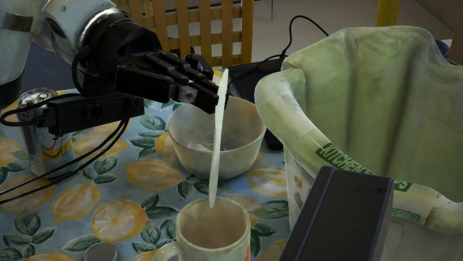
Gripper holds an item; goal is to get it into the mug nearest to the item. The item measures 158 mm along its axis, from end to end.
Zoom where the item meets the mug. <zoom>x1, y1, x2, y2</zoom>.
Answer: <zoom>160, 131, 290, 261</zoom>
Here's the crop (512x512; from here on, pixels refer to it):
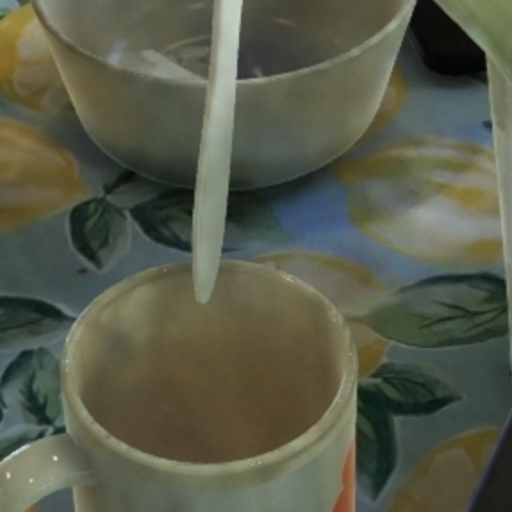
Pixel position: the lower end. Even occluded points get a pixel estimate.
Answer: (202, 303)
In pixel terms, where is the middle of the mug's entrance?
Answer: (208, 360)
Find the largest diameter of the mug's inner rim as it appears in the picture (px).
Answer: 270
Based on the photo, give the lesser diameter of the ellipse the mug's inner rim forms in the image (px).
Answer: 193
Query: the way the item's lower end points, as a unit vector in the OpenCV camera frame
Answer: [-0.09, 0.94, 0.32]
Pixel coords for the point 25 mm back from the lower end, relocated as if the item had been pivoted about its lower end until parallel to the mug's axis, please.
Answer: (199, 236)
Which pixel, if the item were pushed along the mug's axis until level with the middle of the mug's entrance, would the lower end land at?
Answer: (203, 328)
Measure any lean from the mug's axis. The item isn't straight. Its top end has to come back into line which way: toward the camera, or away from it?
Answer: toward
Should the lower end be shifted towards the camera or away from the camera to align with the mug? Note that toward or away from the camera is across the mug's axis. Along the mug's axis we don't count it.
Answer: towards
